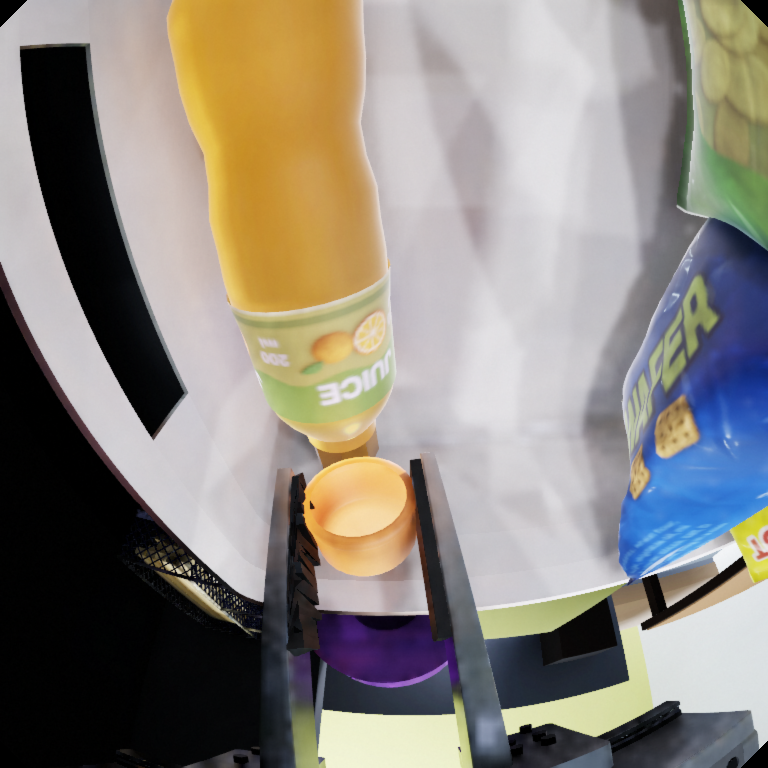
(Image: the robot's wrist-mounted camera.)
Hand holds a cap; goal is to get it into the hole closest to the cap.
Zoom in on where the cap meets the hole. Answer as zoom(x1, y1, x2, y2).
zoom(260, 460, 490, 690)
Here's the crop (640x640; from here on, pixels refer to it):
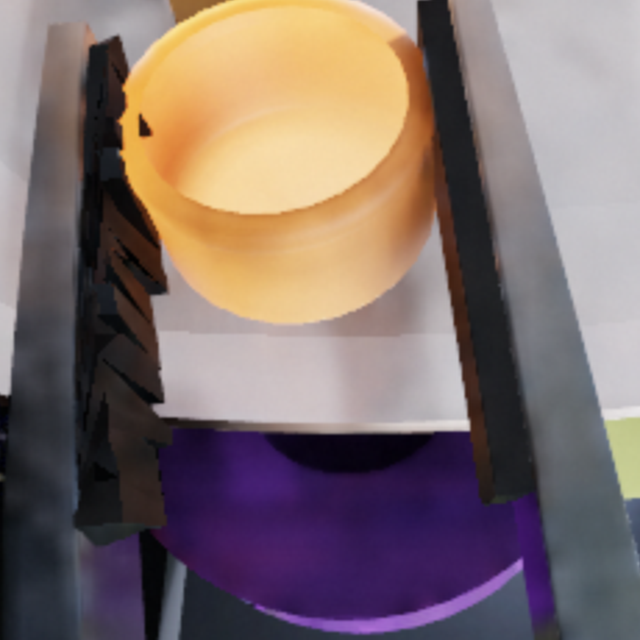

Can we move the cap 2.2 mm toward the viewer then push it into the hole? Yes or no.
No. Tilt the cap's rear end 7° toward the viewer, pivoting on its leading end. Then make that move, and guide it straight in.

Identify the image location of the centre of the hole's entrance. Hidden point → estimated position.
[348, 376]

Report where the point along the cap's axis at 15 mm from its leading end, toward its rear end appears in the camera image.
[277, 127]

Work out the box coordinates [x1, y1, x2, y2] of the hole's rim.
[244, 284, 454, 474]

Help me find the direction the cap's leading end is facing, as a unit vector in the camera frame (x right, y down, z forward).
[0.11, 0.84, 0.53]

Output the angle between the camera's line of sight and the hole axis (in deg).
19°

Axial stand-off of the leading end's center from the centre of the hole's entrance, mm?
53.4 mm

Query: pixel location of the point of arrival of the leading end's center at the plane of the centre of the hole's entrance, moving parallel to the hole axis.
[340, 364]
